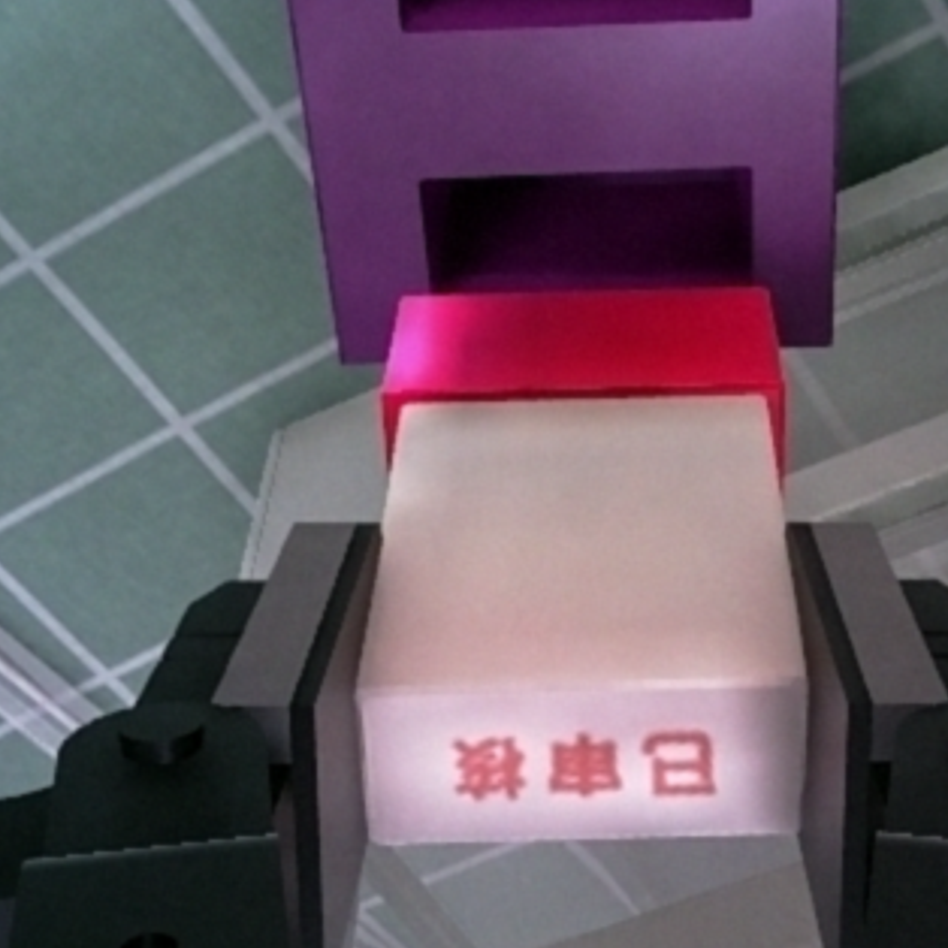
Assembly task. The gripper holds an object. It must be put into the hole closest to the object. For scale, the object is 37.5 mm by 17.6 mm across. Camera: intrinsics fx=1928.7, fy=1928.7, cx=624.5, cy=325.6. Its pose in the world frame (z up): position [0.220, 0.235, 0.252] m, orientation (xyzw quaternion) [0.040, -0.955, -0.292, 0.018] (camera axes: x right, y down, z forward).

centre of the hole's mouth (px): [589, 244]
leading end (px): [586, 365]
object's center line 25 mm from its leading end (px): [585, 491]
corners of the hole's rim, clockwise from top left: [417, 179], [752, 166], [753, 306], [433, 318]
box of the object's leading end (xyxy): [400, 284, 767, 443]
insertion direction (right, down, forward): [-0.01, -0.56, 0.83]
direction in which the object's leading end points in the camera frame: [-0.01, -0.45, 0.89]
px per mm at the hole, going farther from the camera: 7.0
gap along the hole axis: 35.8 mm
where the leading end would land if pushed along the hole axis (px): [588, 192]
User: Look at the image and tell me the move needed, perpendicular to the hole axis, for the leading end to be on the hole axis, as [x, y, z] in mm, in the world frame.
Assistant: [-0.6, 7.2, 0.0]
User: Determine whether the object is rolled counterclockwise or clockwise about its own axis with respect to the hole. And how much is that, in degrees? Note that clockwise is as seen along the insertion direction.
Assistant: 1.1° clockwise
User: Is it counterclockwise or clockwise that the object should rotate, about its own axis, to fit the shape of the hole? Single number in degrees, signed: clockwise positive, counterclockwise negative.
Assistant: -1.1
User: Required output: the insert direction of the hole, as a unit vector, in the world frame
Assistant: [0.00, 0.00, -1.00]
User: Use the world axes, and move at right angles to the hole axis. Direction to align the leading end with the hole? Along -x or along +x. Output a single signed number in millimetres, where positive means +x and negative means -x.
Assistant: -0.6
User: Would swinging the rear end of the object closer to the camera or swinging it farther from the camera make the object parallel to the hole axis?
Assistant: farther
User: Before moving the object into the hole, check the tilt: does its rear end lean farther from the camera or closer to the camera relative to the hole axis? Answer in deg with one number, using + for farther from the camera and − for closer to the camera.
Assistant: -7.4
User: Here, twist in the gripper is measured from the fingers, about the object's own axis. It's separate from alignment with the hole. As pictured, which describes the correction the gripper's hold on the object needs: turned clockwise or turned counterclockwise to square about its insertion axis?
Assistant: It needs to be turned clockwise.
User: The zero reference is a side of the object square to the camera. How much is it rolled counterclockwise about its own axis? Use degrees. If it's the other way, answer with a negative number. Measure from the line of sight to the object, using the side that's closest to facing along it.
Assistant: 2.0
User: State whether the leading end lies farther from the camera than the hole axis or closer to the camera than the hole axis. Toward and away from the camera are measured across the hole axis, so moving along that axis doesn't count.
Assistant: closer
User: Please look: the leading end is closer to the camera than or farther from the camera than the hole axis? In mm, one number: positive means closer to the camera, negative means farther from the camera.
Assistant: 7.2
